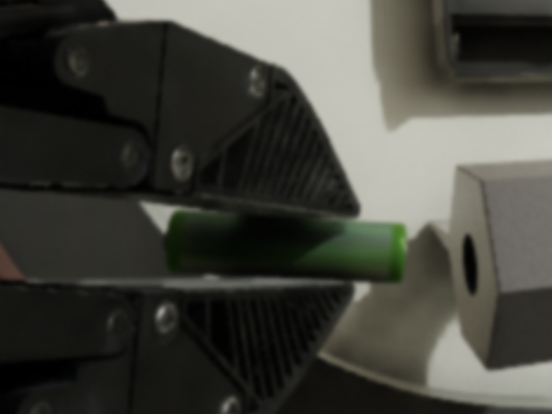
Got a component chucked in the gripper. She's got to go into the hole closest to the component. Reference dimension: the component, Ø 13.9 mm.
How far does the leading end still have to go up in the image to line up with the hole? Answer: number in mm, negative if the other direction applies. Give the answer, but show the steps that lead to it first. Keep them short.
Leading end at (405, 253), hole at (469, 264)
Gap along the axis ≈ 14.7 mm
Pushed straight in, it lands at (468, 247)
Its miss has a component of 16.9 px up in the image
Scale that way ≈ 4.24 px/mm
Offset = 16.9 / 4.24 = 4.0 mm
Final answer: -4.0
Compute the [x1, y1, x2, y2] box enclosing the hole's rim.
[462, 233, 477, 295]
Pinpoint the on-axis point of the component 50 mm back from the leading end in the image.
(167, 240)
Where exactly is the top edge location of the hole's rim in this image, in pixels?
(467, 233)
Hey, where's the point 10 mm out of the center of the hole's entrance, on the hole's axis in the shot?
(427, 268)
